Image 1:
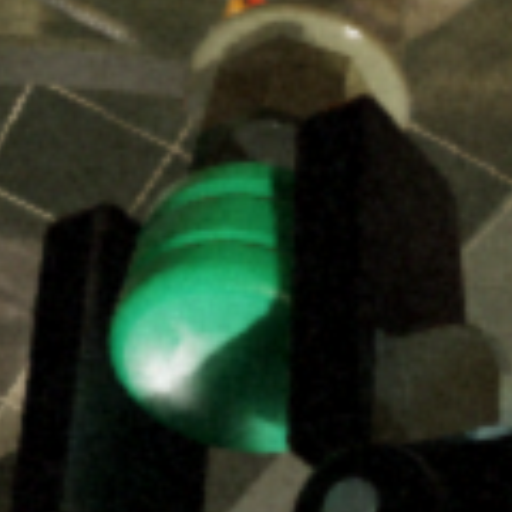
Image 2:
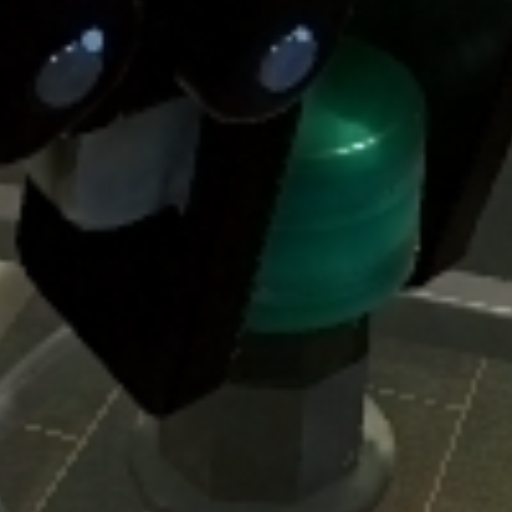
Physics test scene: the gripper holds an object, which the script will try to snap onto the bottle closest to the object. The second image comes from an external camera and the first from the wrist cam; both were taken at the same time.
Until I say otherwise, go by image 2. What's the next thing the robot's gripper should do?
Move the object 1.7 mm farther from the camera. Then push it straight on.
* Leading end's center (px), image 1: (263, 256)
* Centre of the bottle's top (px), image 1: (276, 185)
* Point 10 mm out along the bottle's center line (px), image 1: (262, 246)
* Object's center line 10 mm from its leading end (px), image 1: (247, 323)
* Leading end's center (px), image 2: (274, 247)
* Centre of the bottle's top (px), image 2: (267, 321)
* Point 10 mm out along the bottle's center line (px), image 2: (271, 233)
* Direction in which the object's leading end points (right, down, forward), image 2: [-0.07, 0.88, 0.46]
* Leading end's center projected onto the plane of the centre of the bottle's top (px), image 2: (270, 332)
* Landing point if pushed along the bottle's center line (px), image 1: (276, 197)
